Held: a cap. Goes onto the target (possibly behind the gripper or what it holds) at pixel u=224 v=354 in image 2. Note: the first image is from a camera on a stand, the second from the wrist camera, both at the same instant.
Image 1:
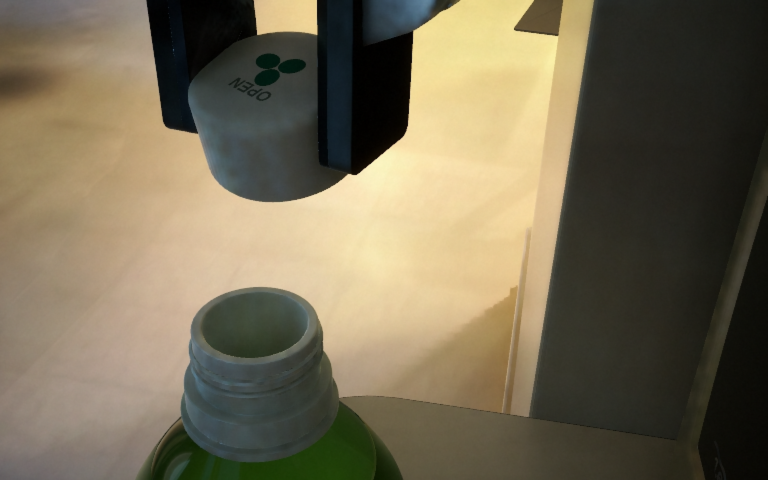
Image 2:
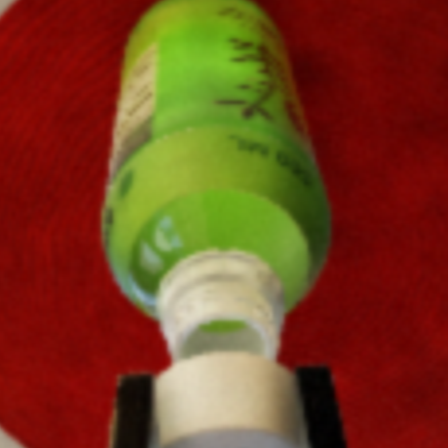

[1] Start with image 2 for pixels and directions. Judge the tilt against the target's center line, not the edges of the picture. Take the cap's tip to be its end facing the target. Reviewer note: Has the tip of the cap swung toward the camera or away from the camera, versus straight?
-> The tip has swung 15° toward the camera.
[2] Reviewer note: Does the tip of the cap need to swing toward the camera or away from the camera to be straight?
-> The tip needs to swing 15° away from the camera.
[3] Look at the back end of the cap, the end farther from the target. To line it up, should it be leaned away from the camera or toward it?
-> Toward it
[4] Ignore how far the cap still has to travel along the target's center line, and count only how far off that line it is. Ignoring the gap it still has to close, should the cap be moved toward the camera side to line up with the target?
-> No
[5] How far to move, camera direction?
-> 15 mm away from the camera.
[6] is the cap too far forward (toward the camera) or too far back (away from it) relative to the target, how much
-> too far forward, 15 mm
